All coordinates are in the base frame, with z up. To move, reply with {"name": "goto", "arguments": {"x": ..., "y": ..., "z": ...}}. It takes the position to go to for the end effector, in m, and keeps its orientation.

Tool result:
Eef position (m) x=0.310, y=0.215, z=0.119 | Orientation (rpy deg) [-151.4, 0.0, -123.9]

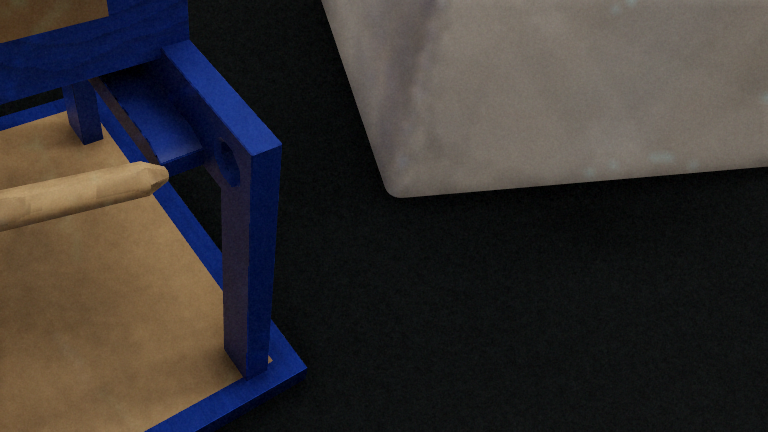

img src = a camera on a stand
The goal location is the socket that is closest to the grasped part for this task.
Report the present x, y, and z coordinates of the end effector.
x=0.310, y=0.215, z=0.119

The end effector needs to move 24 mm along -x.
{"name": "goto", "arguments": {"x": 0.286, "y": 0.215, "z": 0.119}}

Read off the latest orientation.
[-151.4, 0.0, -123.9]
